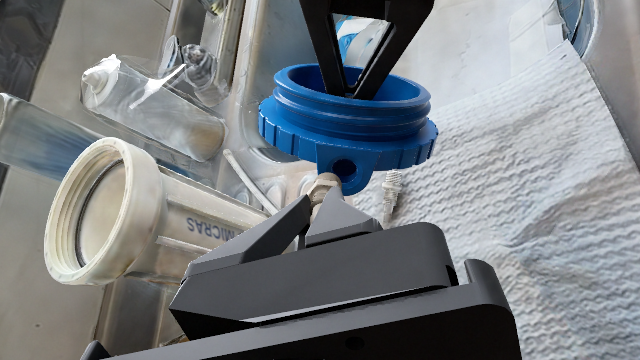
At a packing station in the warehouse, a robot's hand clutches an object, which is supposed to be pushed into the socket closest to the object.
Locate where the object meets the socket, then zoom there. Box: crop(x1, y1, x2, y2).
crop(280, 120, 380, 220)
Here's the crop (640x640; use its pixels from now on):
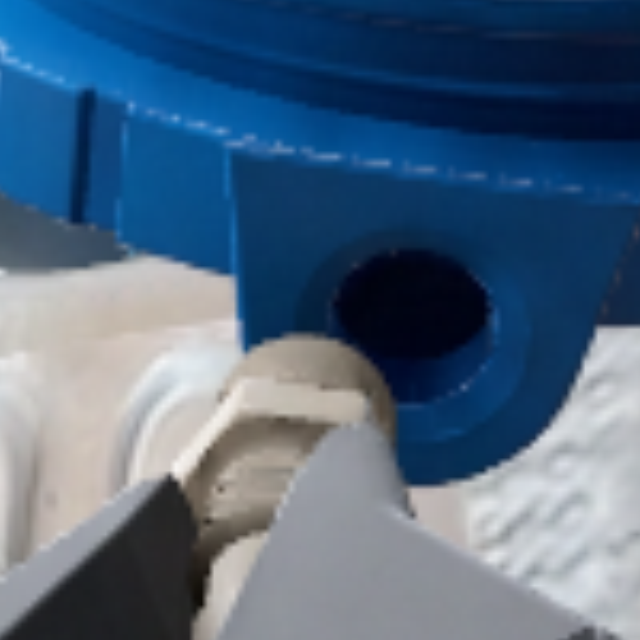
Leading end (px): (306, 418)
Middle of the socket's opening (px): (411, 337)
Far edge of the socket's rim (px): (403, 433)
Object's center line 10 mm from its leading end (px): (294, 471)
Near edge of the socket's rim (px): (419, 238)
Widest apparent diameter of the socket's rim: 214 px
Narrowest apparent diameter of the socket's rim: 193 px
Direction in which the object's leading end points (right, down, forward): [0.10, -0.36, 0.93]
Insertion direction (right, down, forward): [0.06, -0.43, 0.90]
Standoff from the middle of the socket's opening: 22.5 mm
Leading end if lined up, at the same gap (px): (406, 463)
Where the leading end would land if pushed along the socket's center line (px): (319, 294)

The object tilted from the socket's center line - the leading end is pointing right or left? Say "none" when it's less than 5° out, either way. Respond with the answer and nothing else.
none

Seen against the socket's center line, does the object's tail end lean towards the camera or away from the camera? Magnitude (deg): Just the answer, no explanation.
3.9° towards

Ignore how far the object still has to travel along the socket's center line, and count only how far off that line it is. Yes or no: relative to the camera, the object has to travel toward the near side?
No
